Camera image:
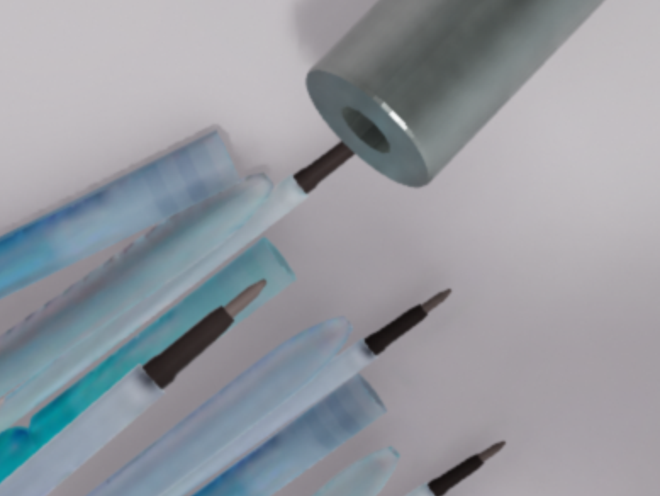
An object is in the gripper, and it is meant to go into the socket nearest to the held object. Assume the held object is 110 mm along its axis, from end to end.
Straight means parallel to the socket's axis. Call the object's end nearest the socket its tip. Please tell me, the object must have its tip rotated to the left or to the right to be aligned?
To the left.
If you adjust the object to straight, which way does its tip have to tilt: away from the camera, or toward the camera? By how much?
Away from the camera, 7 degrees
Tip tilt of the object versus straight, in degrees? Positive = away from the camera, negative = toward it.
-7°
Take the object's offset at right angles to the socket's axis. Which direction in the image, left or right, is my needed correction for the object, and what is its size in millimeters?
Left, 4.6 mm
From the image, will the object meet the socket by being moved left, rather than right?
Yes
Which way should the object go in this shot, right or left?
It should go left.
